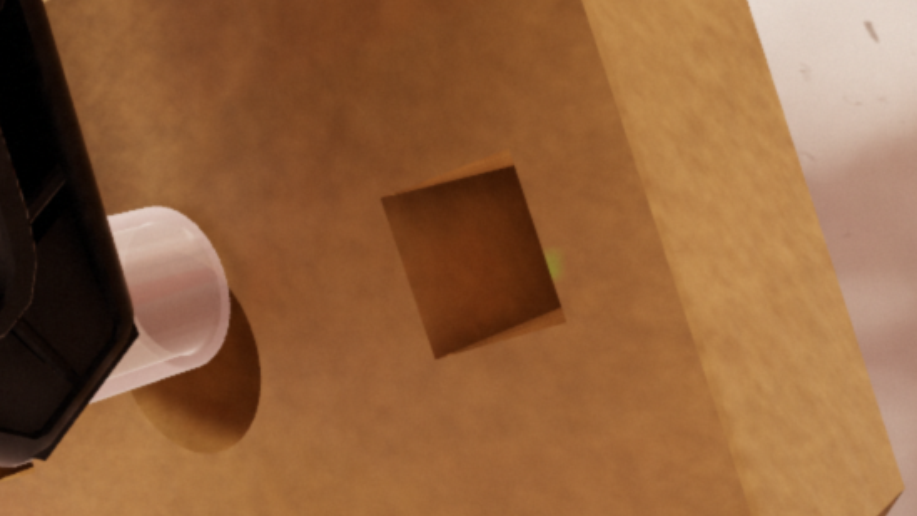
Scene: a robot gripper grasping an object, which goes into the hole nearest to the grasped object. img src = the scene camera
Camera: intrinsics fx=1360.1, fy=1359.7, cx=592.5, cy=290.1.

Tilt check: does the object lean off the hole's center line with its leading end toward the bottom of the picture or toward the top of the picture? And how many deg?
0 degrees
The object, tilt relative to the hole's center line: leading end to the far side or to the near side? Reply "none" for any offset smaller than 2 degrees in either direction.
none
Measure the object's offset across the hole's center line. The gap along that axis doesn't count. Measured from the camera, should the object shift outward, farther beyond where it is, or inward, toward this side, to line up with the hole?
Outward
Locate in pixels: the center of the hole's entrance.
(185, 353)
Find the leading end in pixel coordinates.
(171, 288)
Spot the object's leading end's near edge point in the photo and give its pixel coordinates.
(224, 270)
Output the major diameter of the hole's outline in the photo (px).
209
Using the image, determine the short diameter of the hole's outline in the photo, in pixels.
135
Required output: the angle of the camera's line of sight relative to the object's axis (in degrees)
52
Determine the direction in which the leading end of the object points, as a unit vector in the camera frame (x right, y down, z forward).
[0.53, -0.22, 0.82]
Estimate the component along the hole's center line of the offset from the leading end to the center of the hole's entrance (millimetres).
1.0
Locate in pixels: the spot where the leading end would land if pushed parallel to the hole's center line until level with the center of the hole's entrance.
(180, 285)
